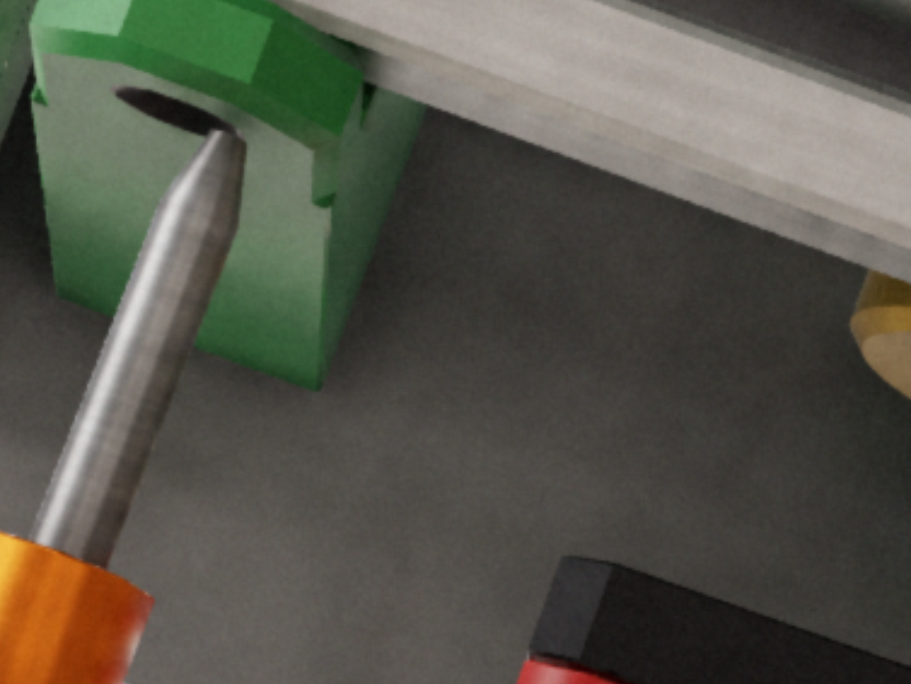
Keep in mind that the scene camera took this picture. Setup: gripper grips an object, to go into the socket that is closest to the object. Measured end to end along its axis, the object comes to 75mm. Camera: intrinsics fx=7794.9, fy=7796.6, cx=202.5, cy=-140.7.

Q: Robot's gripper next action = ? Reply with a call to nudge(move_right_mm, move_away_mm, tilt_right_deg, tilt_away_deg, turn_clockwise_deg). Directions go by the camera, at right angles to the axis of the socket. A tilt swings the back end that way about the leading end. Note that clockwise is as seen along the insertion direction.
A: nudge(-4.1, 4.9, 0, -1, 0)
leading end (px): [229, 137]
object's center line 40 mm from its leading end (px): [28, 654]
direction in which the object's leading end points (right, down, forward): [0.36, -0.91, 0.20]
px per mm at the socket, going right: 13.7
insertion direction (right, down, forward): [0.36, -0.91, 0.22]
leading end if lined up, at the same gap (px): [172, 128]
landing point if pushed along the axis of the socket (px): [235, 121]
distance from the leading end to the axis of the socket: 6 mm
